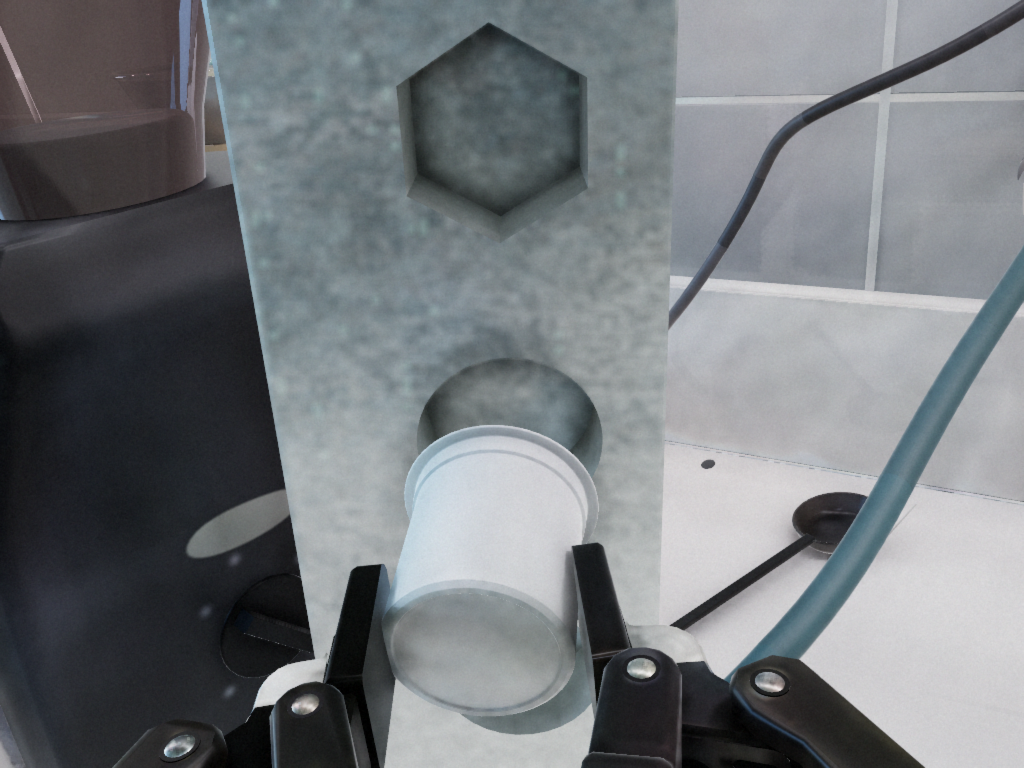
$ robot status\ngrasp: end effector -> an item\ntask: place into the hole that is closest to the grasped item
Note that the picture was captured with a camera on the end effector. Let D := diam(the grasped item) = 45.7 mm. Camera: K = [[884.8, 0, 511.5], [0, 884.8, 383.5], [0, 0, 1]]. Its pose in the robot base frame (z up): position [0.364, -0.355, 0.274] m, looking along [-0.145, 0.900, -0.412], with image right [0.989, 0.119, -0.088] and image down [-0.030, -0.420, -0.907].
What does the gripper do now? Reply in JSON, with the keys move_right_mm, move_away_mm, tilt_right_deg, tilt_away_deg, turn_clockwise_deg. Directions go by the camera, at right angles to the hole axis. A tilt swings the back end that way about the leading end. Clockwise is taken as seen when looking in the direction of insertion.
{"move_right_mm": 1.9, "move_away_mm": -6.4, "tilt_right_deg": 6, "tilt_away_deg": -8, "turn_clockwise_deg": 0}
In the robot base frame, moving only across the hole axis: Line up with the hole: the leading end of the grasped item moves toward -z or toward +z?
+z
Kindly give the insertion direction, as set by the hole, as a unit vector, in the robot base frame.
[-0.12, 0.99, 0.00]
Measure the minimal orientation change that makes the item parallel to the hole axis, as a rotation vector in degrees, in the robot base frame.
[-7, -1, 6]
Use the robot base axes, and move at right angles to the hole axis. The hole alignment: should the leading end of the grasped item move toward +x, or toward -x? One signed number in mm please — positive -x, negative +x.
-2
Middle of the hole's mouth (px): (509, 443)
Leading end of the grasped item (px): (501, 501)
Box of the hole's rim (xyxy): [417, 358, 602, 521]
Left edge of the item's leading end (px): (405, 494)
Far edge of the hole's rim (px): (508, 522)
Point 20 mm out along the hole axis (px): (509, 484)
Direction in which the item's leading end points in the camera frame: [0.10, -0.53, 0.84]
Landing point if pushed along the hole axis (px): (501, 465)
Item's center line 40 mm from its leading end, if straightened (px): (499, 611)
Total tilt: 10 degrees
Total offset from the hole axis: 7 mm
